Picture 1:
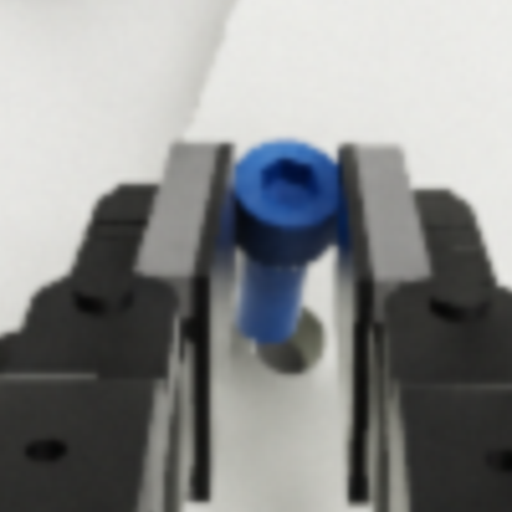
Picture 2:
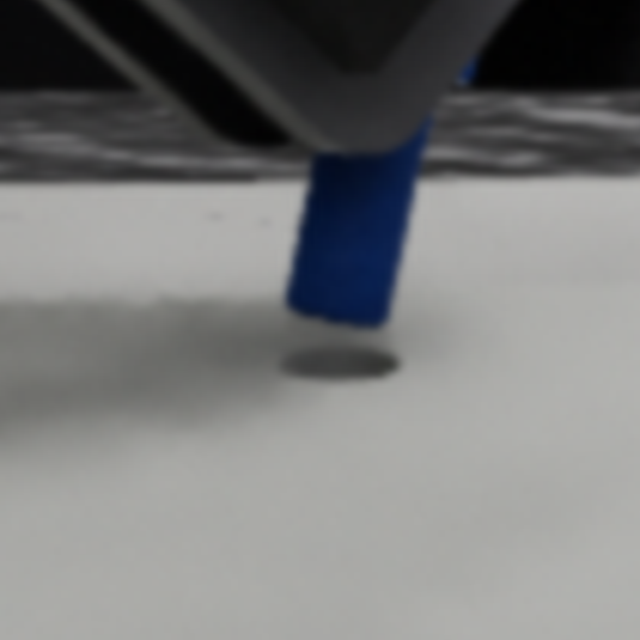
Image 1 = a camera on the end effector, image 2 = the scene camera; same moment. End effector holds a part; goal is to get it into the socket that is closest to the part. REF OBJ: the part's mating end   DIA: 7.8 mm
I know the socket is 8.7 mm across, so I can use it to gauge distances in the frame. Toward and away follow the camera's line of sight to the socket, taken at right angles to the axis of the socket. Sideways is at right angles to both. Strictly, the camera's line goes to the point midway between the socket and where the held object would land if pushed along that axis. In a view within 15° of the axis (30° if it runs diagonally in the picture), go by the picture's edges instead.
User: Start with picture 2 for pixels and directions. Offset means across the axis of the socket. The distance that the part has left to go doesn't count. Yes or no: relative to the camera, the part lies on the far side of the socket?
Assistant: Yes
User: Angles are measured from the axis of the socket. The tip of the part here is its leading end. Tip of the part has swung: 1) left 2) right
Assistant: 1
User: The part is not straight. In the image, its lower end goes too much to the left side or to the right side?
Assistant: left
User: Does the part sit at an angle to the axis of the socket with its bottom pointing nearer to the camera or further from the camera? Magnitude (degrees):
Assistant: Nearer, 9°
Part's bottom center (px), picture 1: (265,319)
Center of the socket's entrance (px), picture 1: (289,337)
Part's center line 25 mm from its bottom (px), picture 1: (287,191)
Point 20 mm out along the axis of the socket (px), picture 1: (319,278)
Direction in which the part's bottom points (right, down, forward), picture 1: [-0.10, 0.70, 0.71]
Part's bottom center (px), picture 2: (335,317)
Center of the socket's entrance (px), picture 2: (337,361)
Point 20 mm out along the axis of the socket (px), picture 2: (340,85)
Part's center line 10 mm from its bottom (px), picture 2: (362,184)
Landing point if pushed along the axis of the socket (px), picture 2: (334,347)
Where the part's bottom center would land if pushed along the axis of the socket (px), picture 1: (262,325)
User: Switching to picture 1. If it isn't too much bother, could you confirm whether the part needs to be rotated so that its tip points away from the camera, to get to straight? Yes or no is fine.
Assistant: Yes
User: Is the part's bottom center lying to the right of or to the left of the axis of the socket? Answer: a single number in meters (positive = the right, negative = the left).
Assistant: -0.0035
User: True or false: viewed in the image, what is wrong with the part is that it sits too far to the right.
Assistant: False
